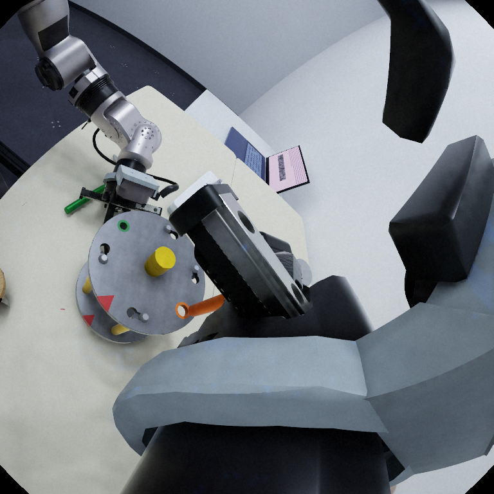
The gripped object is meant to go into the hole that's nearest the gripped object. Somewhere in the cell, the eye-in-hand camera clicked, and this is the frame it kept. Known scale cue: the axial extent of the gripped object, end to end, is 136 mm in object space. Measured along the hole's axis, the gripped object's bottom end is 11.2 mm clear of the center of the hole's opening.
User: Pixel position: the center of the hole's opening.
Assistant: [182, 310]
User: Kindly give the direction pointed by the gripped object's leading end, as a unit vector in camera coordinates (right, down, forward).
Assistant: [-0.64, 0.37, 0.68]
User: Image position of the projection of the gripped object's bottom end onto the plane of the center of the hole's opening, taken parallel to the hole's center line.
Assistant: [186, 313]
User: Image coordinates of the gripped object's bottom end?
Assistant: [191, 311]
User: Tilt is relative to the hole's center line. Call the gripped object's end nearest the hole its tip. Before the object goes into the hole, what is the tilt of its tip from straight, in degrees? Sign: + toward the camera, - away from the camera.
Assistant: -8°
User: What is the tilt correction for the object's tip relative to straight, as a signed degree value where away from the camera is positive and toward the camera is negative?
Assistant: -8°
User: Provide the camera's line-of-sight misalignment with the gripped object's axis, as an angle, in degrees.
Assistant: 28°
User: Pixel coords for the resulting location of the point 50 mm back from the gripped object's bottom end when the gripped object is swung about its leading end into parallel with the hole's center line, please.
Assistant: [224, 298]
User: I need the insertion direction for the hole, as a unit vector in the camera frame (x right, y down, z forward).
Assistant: [-0.72, 0.41, 0.56]
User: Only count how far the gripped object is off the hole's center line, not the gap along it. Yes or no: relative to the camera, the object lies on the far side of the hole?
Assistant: Yes
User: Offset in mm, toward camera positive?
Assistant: -2.1 mm
